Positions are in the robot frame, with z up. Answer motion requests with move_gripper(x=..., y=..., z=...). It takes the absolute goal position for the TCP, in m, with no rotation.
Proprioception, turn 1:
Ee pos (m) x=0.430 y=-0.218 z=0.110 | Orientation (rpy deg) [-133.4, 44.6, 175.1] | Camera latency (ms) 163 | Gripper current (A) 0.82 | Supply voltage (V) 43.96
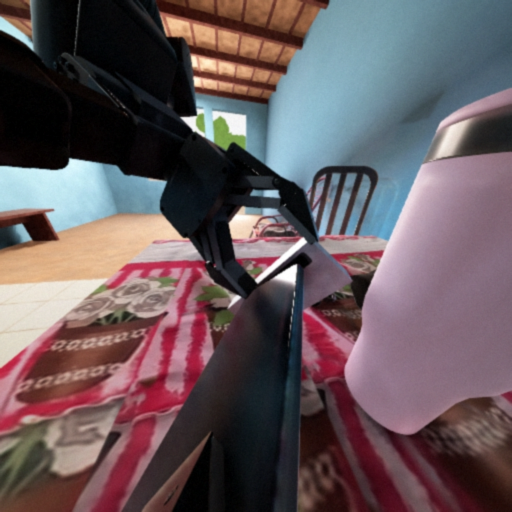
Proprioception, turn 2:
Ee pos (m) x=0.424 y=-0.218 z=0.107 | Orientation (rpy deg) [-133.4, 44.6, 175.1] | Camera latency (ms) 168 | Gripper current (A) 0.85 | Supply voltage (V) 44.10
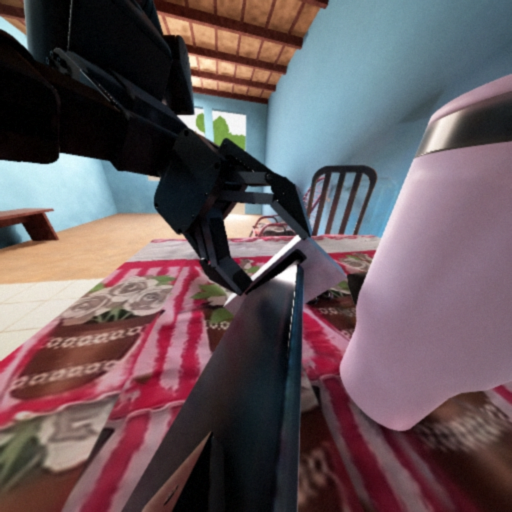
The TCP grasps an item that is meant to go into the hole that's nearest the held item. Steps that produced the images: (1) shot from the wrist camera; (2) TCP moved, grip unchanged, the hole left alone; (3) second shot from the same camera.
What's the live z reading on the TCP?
0.107
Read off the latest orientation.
[-133.4, 44.6, 175.1]
